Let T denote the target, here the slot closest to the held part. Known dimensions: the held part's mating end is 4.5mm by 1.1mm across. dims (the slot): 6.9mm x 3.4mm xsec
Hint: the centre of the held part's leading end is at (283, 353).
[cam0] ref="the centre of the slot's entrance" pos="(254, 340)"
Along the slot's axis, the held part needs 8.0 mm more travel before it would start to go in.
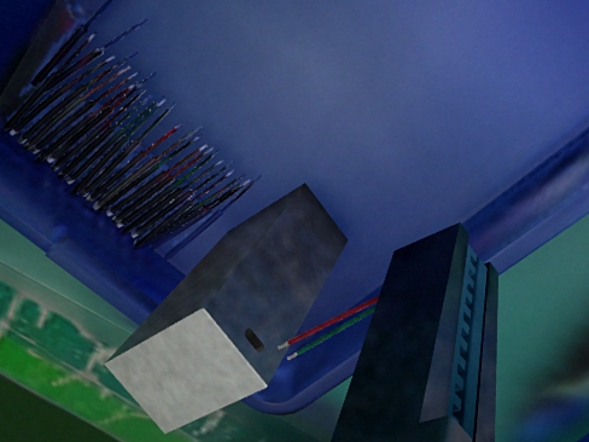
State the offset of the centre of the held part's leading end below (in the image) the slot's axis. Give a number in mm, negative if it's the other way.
6
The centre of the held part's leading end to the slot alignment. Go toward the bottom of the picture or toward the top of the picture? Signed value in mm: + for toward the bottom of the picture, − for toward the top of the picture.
-6
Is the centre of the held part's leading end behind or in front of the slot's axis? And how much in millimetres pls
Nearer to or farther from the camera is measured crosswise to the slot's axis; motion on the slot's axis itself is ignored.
2 mm in front
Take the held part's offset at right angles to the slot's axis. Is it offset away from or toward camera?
Toward
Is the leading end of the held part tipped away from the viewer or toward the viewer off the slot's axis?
Toward
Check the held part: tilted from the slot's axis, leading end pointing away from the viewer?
No
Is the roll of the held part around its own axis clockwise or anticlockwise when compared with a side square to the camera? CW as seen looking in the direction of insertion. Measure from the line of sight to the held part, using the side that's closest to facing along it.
Anticlockwise
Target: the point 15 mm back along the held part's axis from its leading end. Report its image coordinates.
(331, 327)
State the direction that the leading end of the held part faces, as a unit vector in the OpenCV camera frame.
[-0.78, 0.50, 0.37]
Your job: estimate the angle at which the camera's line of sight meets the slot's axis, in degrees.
50.3
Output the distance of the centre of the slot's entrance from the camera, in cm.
16.5 cm
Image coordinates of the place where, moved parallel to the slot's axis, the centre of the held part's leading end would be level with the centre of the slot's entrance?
(259, 364)
